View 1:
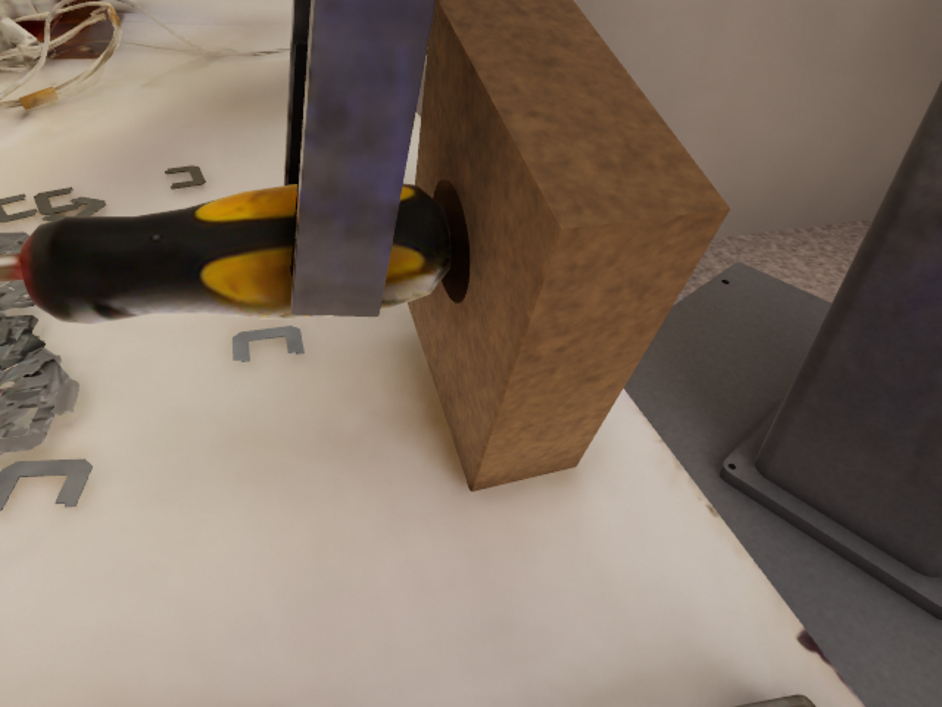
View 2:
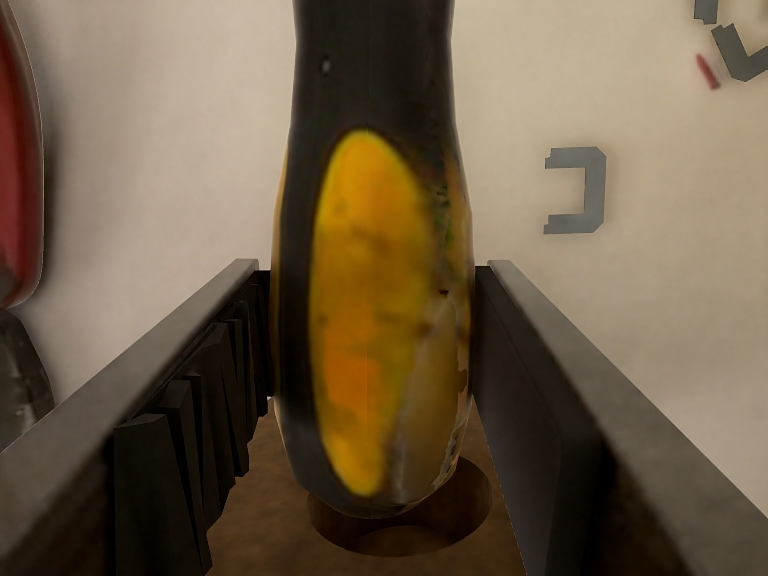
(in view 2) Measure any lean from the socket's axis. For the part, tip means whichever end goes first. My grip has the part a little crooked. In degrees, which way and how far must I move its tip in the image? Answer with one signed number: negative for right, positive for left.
-5°
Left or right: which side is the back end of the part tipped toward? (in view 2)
Right
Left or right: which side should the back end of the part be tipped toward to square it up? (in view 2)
Left
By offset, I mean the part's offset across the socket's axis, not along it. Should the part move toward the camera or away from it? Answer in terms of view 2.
away
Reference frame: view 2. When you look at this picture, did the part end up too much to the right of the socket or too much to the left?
left
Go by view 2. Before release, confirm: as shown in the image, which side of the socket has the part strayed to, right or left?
Left
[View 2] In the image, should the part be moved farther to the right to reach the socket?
Yes
